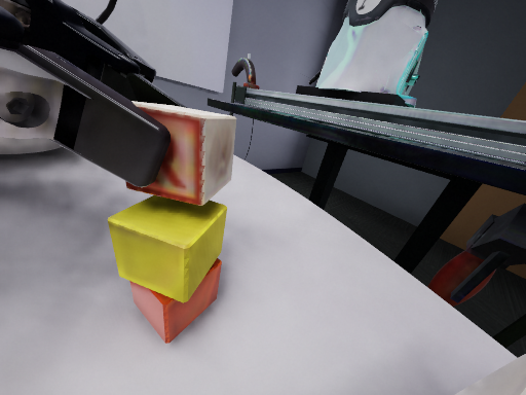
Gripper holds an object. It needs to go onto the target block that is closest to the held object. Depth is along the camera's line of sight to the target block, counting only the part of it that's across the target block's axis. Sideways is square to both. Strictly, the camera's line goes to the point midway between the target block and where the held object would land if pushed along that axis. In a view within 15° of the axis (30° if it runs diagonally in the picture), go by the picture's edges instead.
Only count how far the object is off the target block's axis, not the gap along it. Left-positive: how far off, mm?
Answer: -3.7 mm
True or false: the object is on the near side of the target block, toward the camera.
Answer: False
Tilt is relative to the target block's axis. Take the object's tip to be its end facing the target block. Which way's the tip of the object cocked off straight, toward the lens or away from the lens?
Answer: Toward
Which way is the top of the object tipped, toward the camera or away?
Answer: away
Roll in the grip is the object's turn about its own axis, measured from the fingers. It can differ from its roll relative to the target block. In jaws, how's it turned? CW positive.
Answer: +7°
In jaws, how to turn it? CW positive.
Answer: -7°
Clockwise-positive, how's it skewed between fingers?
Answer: +7°
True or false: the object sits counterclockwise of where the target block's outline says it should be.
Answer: True.
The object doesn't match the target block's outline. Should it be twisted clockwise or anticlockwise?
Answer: clockwise
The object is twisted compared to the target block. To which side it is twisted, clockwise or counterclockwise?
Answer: Counterclockwise
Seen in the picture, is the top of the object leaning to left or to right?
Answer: left
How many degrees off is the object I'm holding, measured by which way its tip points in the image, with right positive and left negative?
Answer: 2°
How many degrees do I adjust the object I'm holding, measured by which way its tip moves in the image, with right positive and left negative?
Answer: -2°
